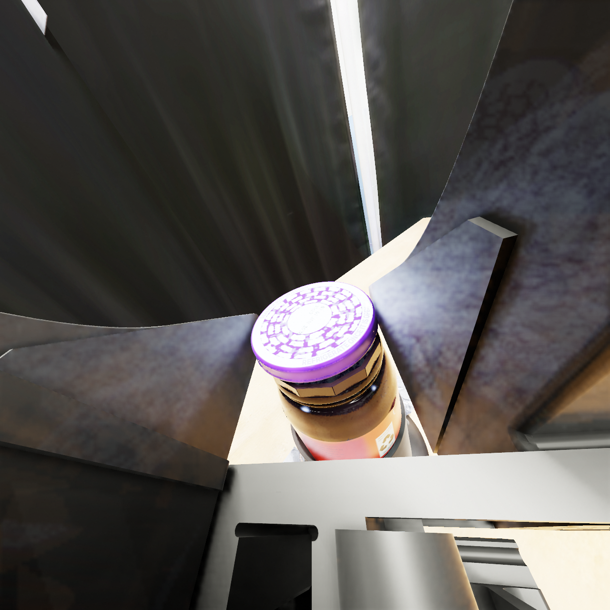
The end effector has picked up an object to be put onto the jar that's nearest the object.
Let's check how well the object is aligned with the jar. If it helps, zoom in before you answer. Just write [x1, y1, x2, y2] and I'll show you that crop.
[210, 260, 430, 480]
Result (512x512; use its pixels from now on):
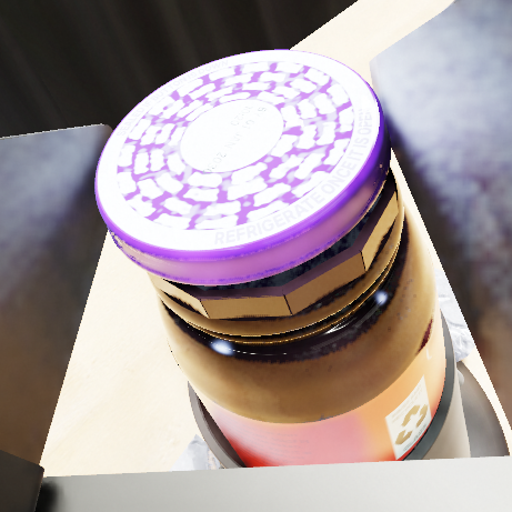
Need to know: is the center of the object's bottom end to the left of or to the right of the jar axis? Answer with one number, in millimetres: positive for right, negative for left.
-1.3
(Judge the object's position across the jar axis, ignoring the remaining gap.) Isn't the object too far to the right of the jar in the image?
No
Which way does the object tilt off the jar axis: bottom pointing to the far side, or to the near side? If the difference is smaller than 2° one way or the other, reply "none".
Far side
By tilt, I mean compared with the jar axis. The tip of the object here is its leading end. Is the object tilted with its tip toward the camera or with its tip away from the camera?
It's tilted 3° with its tip away from the camera.
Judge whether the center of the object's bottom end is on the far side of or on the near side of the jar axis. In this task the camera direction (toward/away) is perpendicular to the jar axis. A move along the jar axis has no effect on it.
Far side
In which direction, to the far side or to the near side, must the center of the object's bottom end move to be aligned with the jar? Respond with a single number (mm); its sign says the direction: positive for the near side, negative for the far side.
5.2
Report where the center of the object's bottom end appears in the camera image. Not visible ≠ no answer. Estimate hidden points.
(239, 155)
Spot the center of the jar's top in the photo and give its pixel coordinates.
(254, 180)
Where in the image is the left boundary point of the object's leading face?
(105, 206)
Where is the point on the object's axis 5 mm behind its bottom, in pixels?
(233, 140)
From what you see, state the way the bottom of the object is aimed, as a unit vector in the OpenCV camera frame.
[0.30, 0.77, 0.56]
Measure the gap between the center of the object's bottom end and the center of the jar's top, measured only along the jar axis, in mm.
4.0 mm
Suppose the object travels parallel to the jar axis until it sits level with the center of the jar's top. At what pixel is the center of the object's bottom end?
(244, 168)
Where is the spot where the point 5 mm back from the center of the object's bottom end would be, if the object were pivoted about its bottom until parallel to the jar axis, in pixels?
(233, 139)
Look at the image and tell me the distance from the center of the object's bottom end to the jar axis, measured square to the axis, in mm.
5.4 mm
